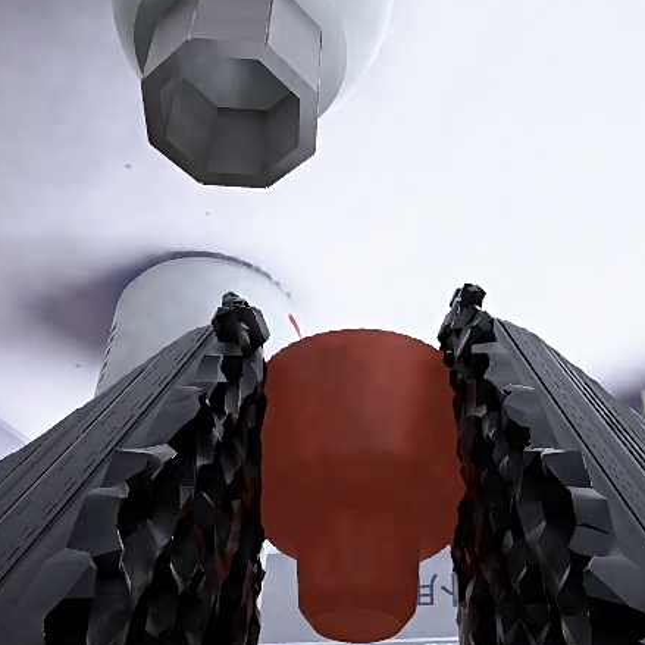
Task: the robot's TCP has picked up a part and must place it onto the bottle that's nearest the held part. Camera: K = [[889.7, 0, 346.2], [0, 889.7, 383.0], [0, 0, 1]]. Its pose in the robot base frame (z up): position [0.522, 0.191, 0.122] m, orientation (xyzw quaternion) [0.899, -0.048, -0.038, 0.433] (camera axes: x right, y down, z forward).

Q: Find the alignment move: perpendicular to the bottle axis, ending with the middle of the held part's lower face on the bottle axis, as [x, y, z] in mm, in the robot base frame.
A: [-8.1, 21.7, 0.0]
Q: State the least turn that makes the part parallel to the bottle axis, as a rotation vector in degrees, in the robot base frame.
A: [-1, 0, 0]
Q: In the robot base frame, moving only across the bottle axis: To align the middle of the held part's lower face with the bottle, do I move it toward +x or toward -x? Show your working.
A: Move to the right ≈ -12.7 mm, along [0.98, -0.22, 0.00]
Move away from the viewer ≈ -19.4 mm, along [-0.22, -0.98, 0.00]
x: -12.7 × 0.98 + -19.4 × -0.22 = -8.2 mm
Answer: -x
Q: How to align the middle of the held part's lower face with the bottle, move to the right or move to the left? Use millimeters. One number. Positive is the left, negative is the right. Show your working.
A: Leading end at [360, 397], bottle at [230, 119]
Gap along the axis ≈ 11.4 mm
Pushed straight on, it lands at [362, 303]
Its miss has a component of 145.5 px to the right
Scale that way ≈ 11.48 px/mm
Offset = 145.5 / 11.48 = 12.7 mm
Answer: +12.7
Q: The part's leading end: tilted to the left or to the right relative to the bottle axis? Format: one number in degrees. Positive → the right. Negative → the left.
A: 0
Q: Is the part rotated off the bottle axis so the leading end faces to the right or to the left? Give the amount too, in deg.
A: 0 deg
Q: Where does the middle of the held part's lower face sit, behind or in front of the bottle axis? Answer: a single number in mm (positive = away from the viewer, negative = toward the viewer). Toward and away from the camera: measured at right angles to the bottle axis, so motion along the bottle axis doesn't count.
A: +19.4
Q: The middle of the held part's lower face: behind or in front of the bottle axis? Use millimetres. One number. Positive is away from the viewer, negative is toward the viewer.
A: +19.4
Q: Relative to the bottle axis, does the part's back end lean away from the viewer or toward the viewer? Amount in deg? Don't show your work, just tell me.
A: Away, 1 deg
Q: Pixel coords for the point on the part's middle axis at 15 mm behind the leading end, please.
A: [358, 552]
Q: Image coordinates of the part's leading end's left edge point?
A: [252, 389]
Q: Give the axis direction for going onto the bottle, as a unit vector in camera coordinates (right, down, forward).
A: [0.03, -0.78, 0.62]
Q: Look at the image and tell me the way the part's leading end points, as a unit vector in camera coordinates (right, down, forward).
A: [0.02, -0.79, 0.61]
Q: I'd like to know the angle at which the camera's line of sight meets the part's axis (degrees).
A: 53 deg
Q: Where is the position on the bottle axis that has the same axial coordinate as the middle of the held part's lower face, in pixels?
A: [213, 216]
